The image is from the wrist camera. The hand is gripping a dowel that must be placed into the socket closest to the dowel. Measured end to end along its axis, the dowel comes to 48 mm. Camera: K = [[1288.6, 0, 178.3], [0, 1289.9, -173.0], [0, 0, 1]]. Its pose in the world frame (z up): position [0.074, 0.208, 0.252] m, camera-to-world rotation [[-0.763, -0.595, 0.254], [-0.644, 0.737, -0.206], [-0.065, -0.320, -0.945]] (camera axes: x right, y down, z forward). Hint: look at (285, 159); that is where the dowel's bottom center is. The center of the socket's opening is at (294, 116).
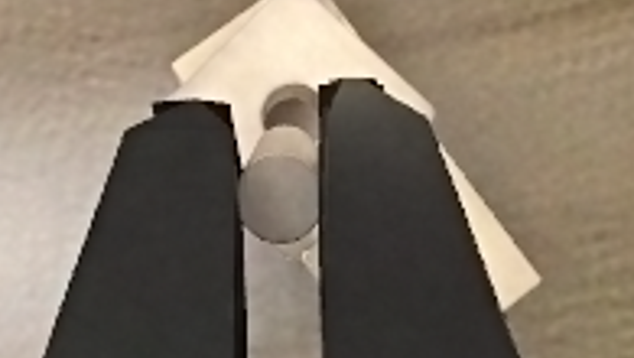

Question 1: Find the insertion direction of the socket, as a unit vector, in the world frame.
[0.00, 0.00, -1.00]
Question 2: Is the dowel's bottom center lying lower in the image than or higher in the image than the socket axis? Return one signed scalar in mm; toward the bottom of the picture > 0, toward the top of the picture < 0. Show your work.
Bottom at (285, 159), socket at (294, 116)
Gap along the axis ≈ 4.6 mm
Pushed straight in, it lands at (285, 161)
Its miss has a component of 45.3 px toward the bottom of the picture
Scale that way ≈ 7.08 px/mm
Offset = 45.3 / 7.08 = 6.4 mm
=> +6.4
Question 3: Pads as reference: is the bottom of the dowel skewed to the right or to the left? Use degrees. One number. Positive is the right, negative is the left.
0
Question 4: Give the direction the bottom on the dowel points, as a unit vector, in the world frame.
[0.08, -0.14, -0.99]
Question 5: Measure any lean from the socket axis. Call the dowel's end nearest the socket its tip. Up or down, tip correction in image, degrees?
Down 9°
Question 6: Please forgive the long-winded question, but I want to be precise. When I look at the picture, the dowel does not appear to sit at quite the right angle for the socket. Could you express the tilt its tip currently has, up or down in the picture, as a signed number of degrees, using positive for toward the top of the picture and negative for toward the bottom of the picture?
+9°
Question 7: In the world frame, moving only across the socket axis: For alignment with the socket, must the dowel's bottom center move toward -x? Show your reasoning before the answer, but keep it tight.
Move to the right ≈ 1.5 mm, along [-0.76, -0.64, 0.00]
Move toward the bottom of the picture ≈ -6.4 mm, along [-0.64, 0.76, 0.00]
x: 1.5 × -0.76 + -6.4 × -0.64 = 3.0 mm
=> no
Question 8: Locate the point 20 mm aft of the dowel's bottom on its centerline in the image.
(283, 172)
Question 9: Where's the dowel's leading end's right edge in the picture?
(318, 159)
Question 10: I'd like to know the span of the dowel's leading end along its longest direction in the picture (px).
68 px
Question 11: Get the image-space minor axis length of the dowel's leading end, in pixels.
65 px
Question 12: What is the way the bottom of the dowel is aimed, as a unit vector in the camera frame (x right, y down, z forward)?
[0.10, 0.17, 0.98]
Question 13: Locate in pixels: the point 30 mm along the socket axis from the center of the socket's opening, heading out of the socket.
(299, 89)
